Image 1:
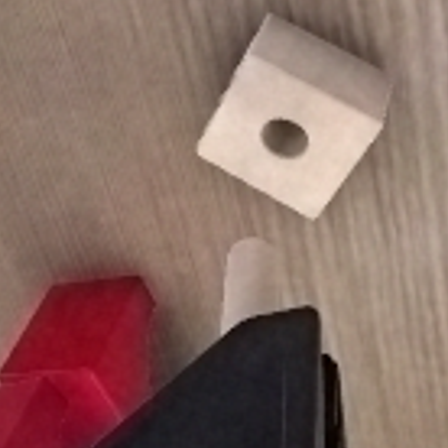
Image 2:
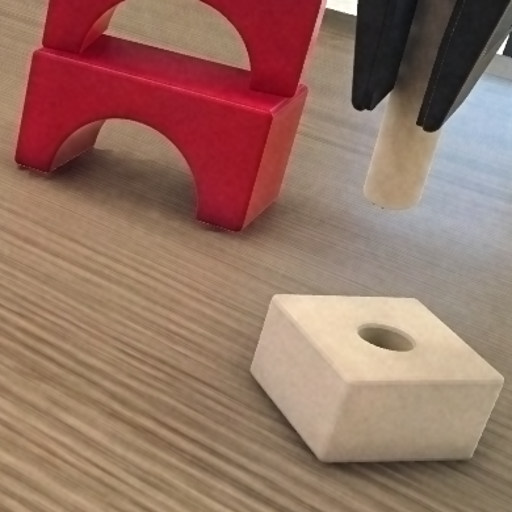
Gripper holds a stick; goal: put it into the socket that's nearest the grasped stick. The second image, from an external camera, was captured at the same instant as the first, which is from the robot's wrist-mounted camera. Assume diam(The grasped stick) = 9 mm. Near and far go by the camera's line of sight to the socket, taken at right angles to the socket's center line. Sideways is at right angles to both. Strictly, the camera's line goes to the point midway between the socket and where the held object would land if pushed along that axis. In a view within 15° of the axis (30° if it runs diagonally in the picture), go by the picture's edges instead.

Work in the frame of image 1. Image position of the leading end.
(253, 257)
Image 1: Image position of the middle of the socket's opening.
(283, 139)
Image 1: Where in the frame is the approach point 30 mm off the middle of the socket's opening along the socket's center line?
(241, 254)
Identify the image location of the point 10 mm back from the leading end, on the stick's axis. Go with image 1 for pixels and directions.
(251, 299)
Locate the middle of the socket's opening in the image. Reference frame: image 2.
(386, 335)
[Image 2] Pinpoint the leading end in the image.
(391, 195)
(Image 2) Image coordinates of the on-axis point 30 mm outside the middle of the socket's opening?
(446, 173)
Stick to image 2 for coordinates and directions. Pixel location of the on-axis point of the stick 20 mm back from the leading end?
(422, 90)
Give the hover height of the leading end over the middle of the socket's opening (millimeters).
23.0
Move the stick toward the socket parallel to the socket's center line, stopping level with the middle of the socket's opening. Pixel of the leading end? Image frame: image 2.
(349, 315)
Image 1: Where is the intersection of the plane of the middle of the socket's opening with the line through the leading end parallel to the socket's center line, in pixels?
(283, 170)
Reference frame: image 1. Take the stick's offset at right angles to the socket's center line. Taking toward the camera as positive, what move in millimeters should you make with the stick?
7.5 mm
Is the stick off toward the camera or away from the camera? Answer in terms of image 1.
away from the camera
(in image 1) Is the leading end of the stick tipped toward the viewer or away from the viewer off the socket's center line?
Away
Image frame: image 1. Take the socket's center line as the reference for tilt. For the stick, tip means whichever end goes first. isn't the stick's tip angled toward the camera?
no
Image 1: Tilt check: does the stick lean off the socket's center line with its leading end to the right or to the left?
Left
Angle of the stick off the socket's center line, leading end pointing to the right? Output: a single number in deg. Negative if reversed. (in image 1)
-12
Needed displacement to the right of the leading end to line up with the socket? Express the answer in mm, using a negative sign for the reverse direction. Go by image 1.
-2.1
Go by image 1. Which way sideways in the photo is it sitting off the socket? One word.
right
